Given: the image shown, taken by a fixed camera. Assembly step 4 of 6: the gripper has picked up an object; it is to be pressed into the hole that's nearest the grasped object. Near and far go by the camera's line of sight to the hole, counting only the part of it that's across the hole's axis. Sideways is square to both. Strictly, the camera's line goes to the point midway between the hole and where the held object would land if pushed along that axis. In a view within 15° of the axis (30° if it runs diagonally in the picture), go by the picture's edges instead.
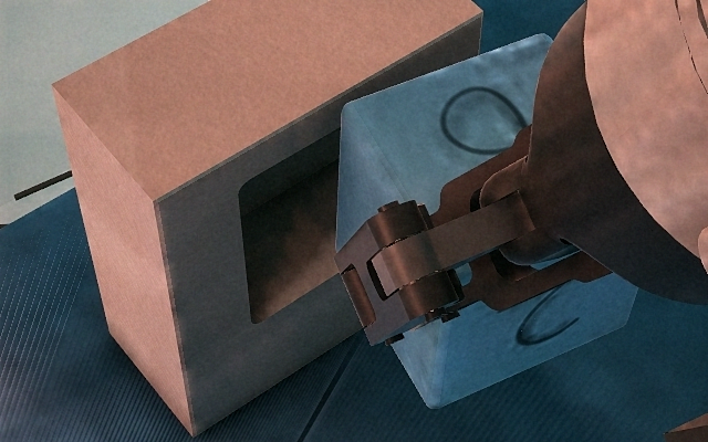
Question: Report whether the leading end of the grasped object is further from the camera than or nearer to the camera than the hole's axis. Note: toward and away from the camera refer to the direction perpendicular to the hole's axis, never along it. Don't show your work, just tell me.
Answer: Nearer
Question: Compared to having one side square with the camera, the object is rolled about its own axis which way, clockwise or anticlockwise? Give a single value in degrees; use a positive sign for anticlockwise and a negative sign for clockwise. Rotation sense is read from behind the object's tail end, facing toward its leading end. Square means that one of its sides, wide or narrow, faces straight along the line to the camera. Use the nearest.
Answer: -25
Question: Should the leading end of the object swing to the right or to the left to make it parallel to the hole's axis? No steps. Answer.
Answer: Left
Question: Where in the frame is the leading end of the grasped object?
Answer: (436, 142)
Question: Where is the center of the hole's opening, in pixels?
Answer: (340, 203)
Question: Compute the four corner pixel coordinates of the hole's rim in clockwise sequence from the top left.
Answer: (237, 186), (436, 70), (426, 218), (251, 328)
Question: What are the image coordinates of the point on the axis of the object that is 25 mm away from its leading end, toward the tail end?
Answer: (476, 200)
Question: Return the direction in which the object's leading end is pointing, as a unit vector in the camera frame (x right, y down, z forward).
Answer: [-0.46, -0.72, 0.52]
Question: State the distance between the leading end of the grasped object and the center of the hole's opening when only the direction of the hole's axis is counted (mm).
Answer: 9.4
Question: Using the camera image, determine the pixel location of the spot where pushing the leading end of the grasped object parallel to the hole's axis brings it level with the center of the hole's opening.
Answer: (416, 123)
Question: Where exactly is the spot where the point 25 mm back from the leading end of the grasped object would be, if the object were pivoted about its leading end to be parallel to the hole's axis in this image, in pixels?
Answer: (488, 193)
